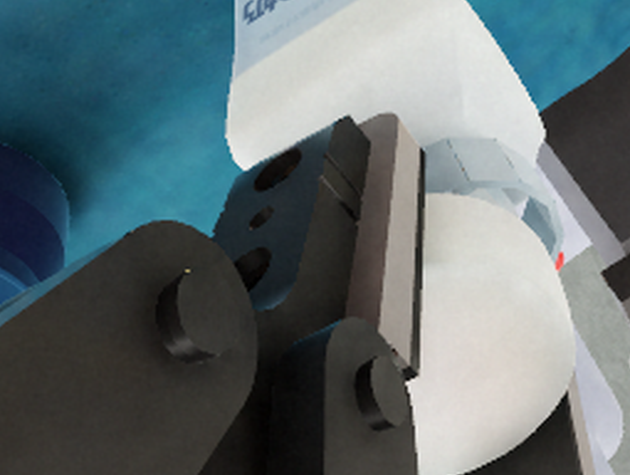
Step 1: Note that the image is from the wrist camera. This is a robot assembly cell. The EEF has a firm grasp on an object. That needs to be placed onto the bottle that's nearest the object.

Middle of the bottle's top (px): (468, 263)
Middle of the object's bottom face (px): (423, 297)
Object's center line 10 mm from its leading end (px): (432, 352)
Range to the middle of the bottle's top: 11.5 cm
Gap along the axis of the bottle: 6.0 mm
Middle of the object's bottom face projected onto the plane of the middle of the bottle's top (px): (412, 266)
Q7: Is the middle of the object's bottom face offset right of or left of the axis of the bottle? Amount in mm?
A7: Left, 7.8 mm
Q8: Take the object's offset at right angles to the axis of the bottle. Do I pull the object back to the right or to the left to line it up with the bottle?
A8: right
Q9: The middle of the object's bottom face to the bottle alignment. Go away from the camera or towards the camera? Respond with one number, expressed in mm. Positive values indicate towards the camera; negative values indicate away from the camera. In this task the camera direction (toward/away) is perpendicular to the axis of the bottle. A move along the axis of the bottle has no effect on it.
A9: -4.8
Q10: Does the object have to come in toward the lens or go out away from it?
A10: out
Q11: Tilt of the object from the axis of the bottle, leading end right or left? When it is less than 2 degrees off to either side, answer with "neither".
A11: Right
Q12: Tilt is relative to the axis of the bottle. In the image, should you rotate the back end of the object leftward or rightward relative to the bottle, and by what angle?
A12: Rightward, 7°
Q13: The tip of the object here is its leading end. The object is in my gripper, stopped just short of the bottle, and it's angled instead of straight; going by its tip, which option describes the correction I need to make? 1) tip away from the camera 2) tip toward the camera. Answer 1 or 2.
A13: 2
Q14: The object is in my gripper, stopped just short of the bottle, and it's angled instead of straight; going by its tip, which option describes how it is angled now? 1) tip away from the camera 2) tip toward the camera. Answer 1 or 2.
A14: 1
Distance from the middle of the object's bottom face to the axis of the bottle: 9.1 mm
